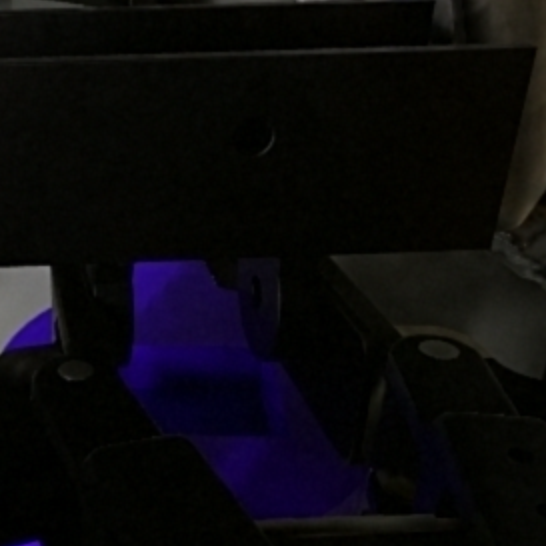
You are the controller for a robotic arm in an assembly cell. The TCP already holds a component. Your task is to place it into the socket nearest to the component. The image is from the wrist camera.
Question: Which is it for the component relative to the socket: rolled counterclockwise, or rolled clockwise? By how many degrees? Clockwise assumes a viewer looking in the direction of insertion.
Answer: Counterclockwise, 6°
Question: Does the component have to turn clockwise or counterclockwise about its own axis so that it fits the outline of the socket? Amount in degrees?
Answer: Clockwise, 6°
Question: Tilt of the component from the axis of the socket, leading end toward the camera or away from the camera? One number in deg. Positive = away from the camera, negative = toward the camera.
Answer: -6
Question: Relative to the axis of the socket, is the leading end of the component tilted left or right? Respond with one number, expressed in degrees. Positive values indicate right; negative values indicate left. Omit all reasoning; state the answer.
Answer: 1
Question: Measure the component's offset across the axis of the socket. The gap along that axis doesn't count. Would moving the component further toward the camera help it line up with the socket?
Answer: No
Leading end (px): (185, 353)
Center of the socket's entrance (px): (179, 387)
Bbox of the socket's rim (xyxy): [81, 344, 291, 437]
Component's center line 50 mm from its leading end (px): (207, 78)
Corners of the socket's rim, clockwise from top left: (81, 344), (266, 347), (291, 437), (82, 432)
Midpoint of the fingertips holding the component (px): (184, 293)
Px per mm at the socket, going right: 5.2
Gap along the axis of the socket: 15.2 mm
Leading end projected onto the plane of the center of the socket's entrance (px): (179, 417)
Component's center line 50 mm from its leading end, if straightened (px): (211, 91)
